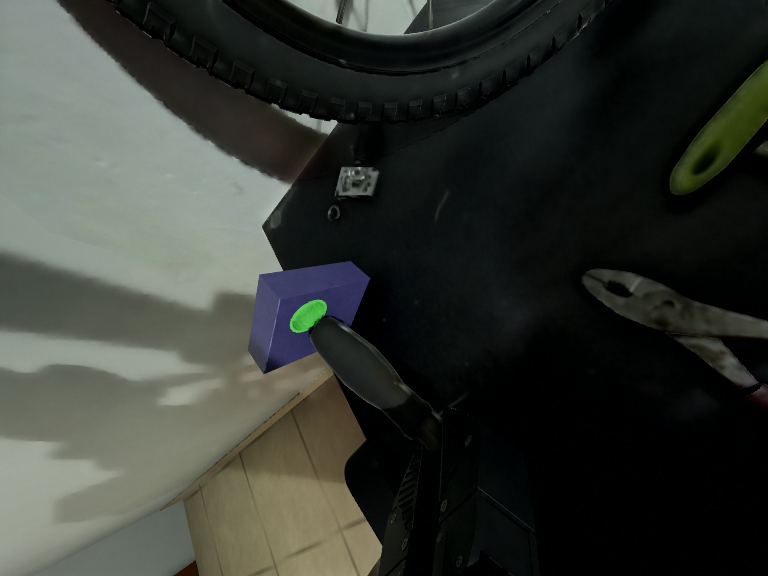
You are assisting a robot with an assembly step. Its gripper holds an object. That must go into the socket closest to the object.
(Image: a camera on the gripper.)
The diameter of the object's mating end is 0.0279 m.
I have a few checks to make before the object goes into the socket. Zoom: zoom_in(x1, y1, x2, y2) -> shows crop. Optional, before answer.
zoom_in(290, 250, 470, 430)
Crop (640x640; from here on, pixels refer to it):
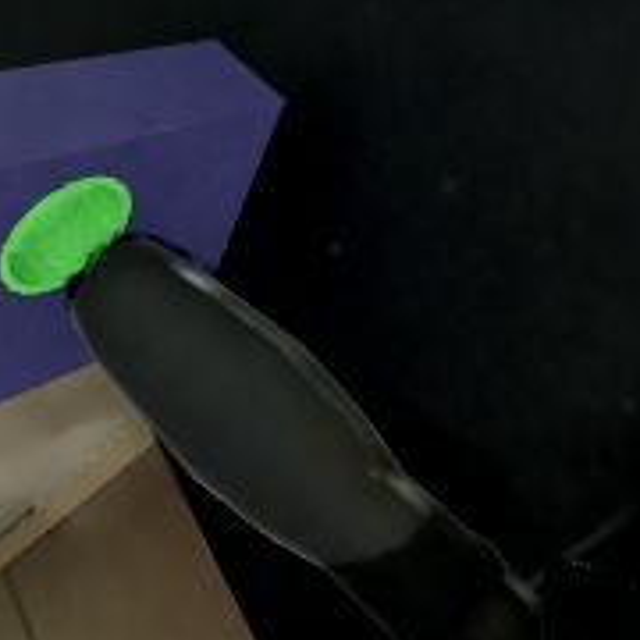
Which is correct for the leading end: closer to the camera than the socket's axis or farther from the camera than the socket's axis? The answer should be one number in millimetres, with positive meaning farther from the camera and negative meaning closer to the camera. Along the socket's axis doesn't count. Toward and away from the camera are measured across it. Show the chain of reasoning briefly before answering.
Leading end at (105, 271), socket at (67, 236)
Gap along the axis ≈ 6.9 mm
Pushed straight in, it lands at (88, 252)
Its miss has a component of 25.1 px farther from the camera
Scale that way ≈ 2.42 px/mm
Offset = 25.1 / 2.42 = 10.4 mm
Answer: +10.4
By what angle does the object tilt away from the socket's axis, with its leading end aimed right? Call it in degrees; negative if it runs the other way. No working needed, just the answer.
-3
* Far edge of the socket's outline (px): (90, 262)
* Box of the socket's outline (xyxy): [8, 184, 122, 286]
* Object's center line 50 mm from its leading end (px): (254, 422)
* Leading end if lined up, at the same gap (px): (85, 256)
